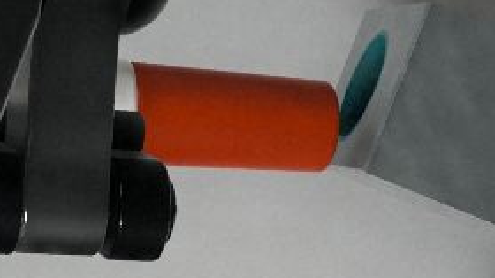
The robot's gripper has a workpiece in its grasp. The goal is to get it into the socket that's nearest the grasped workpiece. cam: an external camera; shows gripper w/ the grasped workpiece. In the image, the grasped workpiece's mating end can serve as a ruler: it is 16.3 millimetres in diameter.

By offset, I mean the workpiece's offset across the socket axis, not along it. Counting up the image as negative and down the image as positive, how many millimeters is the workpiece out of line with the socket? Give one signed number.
+8.7 mm
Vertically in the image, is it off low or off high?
Low
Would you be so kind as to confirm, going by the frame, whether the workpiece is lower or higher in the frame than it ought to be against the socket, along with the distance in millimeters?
Lower, 8.7 mm
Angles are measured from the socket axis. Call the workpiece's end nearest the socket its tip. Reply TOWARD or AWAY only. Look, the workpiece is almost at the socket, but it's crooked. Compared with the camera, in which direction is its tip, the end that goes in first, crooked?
AWAY
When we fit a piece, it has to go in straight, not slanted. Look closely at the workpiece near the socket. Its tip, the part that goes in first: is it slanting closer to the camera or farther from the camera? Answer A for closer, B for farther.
B
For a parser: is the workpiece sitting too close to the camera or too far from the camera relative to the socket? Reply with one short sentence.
It is too close to the camera.
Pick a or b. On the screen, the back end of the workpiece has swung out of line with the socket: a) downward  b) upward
a
